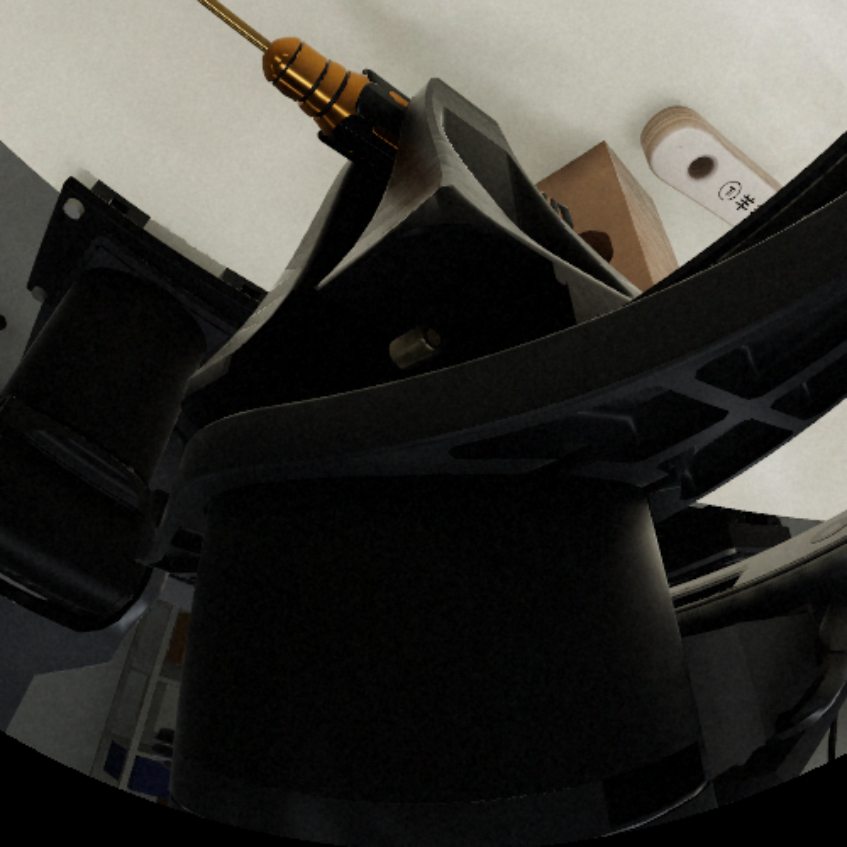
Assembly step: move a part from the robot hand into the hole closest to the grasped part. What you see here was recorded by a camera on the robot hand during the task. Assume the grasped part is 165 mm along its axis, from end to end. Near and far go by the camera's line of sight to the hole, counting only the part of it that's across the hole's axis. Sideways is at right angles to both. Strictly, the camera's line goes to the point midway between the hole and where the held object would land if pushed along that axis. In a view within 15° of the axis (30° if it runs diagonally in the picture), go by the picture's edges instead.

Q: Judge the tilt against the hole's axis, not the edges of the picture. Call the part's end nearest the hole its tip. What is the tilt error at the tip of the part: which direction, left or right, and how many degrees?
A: Right, 10°
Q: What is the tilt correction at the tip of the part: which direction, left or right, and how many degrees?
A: Left, 10°
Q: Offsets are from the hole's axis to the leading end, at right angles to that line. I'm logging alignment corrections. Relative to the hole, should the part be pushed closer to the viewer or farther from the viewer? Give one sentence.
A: It should be pushed farther from the viewer.
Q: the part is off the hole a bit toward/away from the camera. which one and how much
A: toward, 16.8 mm
